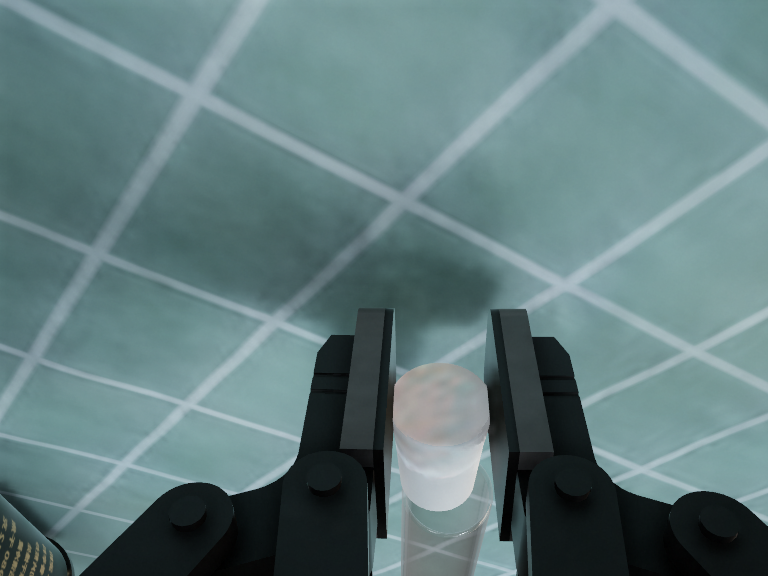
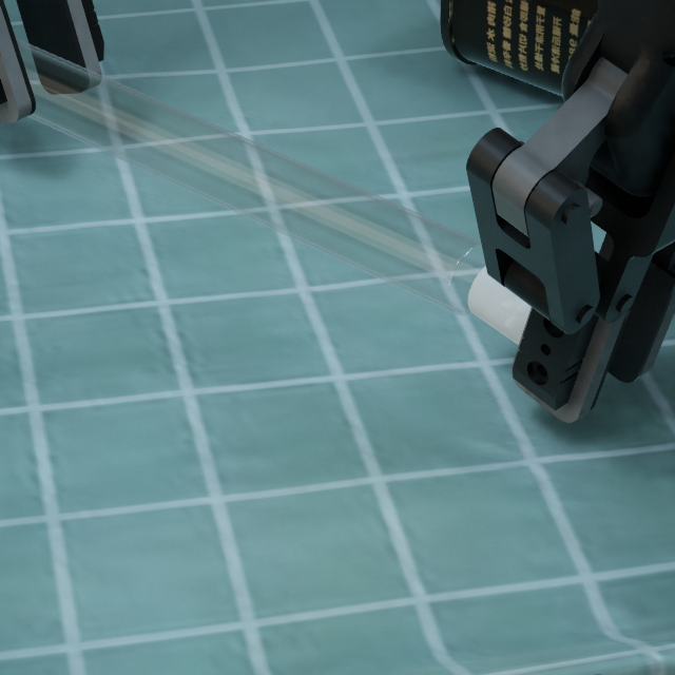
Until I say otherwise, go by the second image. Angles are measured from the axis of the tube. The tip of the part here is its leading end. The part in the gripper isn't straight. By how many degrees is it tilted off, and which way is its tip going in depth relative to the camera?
5°, tip toward the camera
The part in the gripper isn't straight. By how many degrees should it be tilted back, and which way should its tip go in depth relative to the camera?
5°, tip away from the camera
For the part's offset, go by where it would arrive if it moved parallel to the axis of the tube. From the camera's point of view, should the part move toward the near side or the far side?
Toward the near side.
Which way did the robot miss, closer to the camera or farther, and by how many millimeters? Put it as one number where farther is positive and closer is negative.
+2.9 mm
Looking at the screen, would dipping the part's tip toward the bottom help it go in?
Yes
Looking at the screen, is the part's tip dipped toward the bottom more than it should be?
No
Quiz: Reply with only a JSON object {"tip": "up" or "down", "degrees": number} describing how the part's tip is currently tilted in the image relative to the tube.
{"tip": "up", "degrees": 6}
